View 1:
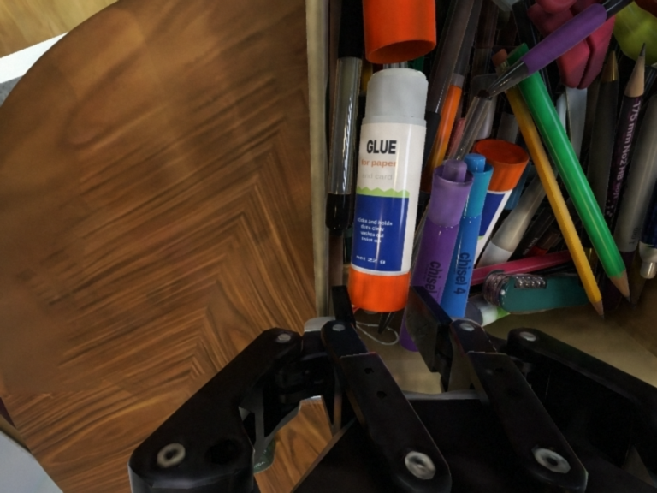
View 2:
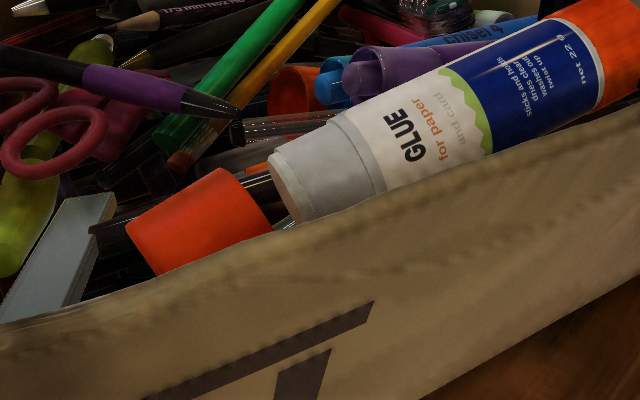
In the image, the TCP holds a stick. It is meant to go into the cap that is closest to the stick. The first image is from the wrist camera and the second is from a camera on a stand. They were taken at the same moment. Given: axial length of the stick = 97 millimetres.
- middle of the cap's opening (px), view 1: (400, 52)
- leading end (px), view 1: (398, 75)
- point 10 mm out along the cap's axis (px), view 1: (402, 79)
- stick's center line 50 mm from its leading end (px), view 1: (388, 200)
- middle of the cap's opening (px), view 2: (253, 216)
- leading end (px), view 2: (286, 200)
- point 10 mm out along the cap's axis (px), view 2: (288, 192)
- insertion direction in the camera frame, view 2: [-0.79, 0.55, -0.26]
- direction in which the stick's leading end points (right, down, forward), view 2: [-0.87, 0.46, -0.16]
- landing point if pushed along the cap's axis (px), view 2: (256, 220)
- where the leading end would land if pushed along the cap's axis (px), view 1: (396, 53)
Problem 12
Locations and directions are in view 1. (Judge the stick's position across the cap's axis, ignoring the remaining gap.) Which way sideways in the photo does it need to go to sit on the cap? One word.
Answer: right
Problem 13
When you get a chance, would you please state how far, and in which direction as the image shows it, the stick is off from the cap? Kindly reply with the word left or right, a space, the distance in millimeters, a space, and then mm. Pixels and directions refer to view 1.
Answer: left 1.5 mm
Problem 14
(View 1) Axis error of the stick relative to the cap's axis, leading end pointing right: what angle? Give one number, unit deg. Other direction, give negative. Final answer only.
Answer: 9
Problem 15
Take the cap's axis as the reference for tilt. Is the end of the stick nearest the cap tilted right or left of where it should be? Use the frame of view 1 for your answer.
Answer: right
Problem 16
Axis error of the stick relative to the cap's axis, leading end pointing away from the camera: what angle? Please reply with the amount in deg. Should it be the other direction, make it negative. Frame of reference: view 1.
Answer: 3
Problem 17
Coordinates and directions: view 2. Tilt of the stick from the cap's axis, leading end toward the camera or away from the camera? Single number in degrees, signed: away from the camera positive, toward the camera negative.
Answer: 6
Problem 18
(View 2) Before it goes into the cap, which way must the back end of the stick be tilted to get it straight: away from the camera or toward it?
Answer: The back end must be tilted 6° away from the camera.
